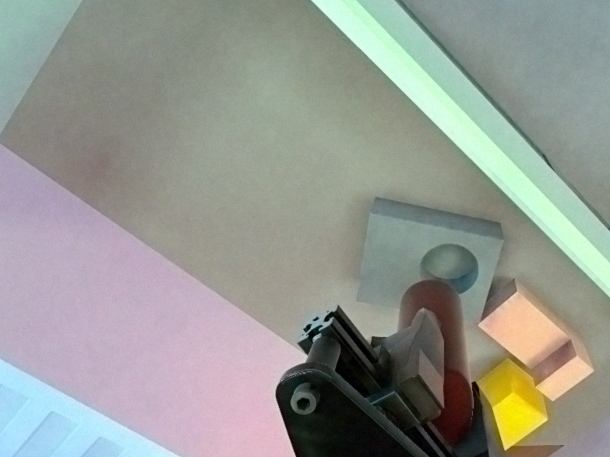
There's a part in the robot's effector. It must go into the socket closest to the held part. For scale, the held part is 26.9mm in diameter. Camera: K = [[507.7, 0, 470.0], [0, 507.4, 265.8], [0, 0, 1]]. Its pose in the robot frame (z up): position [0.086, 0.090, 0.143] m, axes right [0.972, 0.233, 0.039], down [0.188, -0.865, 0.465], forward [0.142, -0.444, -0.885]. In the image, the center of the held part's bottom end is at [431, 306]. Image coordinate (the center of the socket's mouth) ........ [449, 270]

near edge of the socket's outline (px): [450, 243]
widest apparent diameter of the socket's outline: 59 px
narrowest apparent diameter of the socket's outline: 52 px
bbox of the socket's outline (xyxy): [419, 243, 478, 295]
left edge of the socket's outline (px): [419, 269]
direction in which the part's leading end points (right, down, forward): [-0.07, -0.40, 0.92]
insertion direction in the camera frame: [-0.04, -0.46, 0.88]
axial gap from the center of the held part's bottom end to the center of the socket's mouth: 26 mm
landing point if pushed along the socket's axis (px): [432, 277]
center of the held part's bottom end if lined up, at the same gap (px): [449, 299]

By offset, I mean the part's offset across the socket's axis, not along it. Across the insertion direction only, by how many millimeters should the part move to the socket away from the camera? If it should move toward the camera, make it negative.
-4 mm

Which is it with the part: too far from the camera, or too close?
Too far from the camera, 4 mm.

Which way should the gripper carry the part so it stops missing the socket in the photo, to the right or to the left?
It should carry it to the right.

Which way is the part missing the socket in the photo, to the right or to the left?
It's missing it to the left.

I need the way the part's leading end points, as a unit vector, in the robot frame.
[-0.01, -0.08, -1.00]

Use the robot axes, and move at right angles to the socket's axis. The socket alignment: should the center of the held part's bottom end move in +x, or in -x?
+x

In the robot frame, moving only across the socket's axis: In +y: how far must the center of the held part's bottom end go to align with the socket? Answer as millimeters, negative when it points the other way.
5

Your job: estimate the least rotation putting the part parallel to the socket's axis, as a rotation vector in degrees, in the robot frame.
[5, -1, 0]

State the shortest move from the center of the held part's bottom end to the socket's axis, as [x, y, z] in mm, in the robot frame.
[6.9, 5.4, 0.0]

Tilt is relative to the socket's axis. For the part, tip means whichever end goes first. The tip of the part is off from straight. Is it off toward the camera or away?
away

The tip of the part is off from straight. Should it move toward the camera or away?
toward
